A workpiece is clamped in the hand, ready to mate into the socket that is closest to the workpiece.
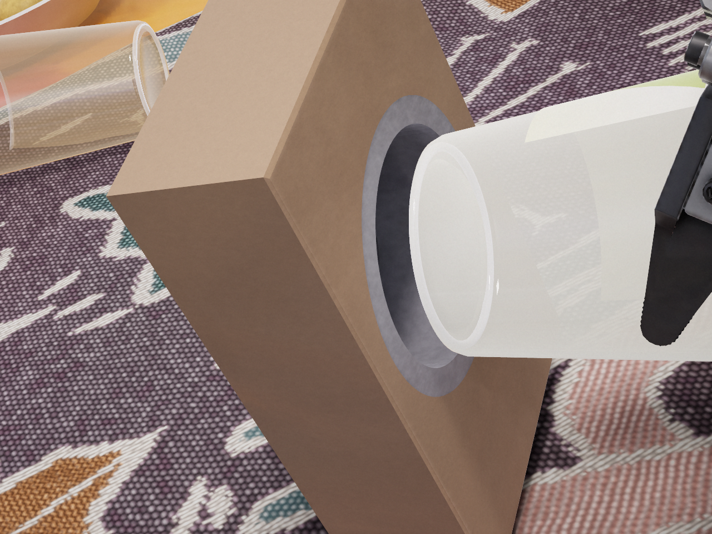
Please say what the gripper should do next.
Swing the workpiece's back end 2° down in the image and 2° towards the camera, pivoting on its leading end. Move the workpiece 1 mm up in the image and 3 mm towards the camera. Then slide it straight in.

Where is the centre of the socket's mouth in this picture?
[429, 245]

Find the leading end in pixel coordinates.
[446, 249]

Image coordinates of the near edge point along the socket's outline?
[376, 250]

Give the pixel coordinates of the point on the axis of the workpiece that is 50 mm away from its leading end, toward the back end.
[642, 224]

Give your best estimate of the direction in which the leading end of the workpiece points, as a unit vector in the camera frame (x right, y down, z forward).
[-0.90, 0.12, 0.41]

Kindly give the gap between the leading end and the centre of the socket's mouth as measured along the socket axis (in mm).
3 mm

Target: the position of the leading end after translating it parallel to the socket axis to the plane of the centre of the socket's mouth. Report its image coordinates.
[434, 251]
